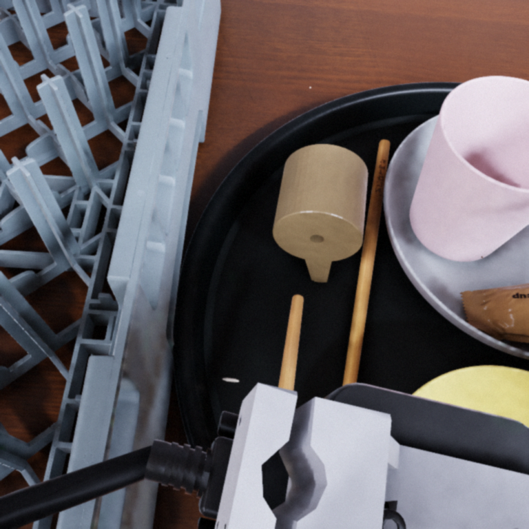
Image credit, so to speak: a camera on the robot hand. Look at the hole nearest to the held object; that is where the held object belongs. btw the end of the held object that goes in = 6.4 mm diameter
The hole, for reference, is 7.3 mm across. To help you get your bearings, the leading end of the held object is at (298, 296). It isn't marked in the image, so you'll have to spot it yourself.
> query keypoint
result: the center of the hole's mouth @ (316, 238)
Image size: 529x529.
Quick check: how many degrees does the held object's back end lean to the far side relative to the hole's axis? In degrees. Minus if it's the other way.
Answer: -7
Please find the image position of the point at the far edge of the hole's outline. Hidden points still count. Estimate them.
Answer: (316, 242)
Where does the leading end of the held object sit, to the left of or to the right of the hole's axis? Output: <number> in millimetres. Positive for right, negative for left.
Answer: -5.3
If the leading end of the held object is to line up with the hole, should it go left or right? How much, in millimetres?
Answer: Right, 5.3 mm
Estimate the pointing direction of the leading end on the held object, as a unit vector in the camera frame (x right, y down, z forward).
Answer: [0.15, -0.79, 0.60]
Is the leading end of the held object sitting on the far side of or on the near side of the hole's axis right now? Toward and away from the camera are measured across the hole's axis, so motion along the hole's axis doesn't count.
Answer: Far side
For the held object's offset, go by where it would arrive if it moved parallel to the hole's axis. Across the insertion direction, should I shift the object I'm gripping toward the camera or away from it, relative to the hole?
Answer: I should shift it toward the camera.
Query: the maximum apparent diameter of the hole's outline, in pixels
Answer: 14 px
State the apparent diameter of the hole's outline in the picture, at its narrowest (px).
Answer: 8 px
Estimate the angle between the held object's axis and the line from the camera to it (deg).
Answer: 56 deg
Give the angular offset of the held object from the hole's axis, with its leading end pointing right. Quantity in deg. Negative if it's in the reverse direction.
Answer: -1
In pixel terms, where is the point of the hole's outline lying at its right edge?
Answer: (324, 239)
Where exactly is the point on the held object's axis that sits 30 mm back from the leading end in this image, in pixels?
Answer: (290, 351)
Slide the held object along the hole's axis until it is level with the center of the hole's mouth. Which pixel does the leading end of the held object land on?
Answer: (306, 239)
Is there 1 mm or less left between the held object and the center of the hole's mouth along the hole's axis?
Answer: No
